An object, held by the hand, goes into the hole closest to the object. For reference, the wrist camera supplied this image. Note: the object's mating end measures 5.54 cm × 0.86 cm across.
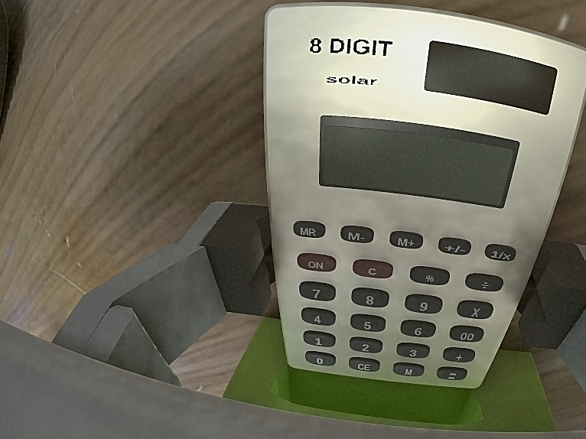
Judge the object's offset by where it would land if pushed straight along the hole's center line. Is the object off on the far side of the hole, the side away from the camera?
Yes
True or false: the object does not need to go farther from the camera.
True
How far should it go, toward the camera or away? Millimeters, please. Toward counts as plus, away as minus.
+4.4 mm
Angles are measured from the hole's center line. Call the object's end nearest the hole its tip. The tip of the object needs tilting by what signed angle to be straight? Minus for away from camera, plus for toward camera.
+4.7°
